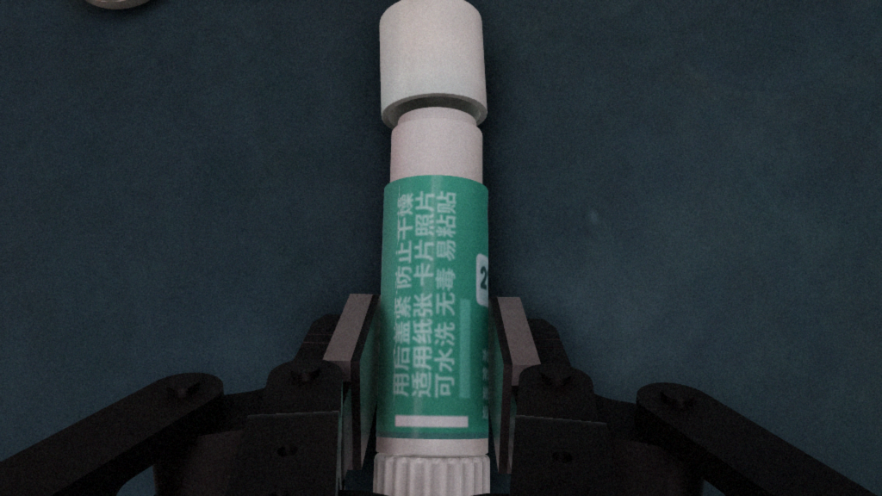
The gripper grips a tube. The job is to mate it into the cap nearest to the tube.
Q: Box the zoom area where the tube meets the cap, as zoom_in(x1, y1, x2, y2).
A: zoom_in(170, 70, 590, 490)
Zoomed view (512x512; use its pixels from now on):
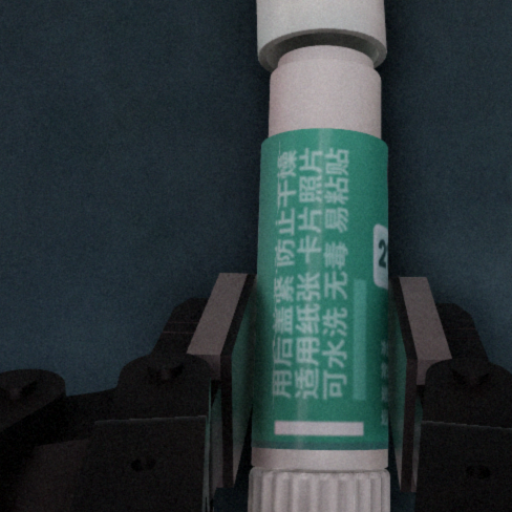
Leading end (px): [325, 65]
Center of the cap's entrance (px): [322, 57]
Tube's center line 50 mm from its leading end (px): [321, 323]
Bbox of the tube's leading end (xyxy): [278, 44, 373, 83]
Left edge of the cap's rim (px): [266, 59]
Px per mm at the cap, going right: 5.1
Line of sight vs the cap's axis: 66 deg
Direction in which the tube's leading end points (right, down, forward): [0.01, -0.97, 0.22]
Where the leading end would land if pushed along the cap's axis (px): [325, 57]

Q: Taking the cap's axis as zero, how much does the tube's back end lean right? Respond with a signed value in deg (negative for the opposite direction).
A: -3

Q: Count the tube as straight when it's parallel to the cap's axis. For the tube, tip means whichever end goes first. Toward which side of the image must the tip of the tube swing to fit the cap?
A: Left

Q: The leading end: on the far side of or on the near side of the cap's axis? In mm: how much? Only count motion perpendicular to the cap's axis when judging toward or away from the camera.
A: 0.0 mm
